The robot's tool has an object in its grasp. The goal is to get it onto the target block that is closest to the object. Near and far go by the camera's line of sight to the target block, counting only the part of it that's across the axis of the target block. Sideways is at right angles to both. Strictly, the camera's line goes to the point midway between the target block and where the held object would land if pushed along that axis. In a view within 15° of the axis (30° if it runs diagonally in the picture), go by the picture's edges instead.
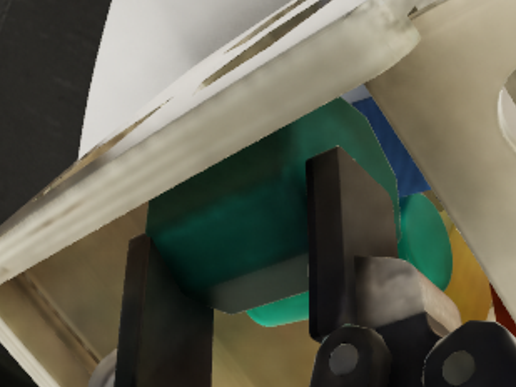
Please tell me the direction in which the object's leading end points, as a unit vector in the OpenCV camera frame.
[0.48, -0.32, 0.82]

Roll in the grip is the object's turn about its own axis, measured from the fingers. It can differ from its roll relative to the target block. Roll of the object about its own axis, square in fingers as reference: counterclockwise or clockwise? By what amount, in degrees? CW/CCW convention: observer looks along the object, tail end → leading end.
1 deg counterclockwise

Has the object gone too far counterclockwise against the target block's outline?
Yes

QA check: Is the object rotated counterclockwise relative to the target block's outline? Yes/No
Yes

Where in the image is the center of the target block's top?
(363, 155)

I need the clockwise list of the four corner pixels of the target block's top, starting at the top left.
(292, 120), (391, 91), (434, 192), (337, 213)

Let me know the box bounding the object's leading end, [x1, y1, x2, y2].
[233, 108, 401, 236]

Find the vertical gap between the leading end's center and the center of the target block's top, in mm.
23.3

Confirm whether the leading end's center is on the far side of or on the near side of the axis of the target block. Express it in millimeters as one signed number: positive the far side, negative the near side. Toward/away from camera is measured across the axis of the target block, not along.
-2.5

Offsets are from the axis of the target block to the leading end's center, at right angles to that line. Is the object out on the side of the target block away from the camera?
No

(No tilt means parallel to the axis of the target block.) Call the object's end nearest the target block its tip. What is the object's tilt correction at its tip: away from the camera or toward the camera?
The tip needs 6° toward the camera.

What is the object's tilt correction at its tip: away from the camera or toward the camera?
The tip needs 6° toward the camera.

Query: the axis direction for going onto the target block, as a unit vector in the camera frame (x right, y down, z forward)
[0.39, -0.49, 0.78]

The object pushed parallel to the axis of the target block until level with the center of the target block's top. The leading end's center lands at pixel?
(344, 133)

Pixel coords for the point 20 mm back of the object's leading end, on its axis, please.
(271, 206)

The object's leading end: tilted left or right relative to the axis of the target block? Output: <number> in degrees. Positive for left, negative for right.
-10

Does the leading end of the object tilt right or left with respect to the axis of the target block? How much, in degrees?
10 deg right
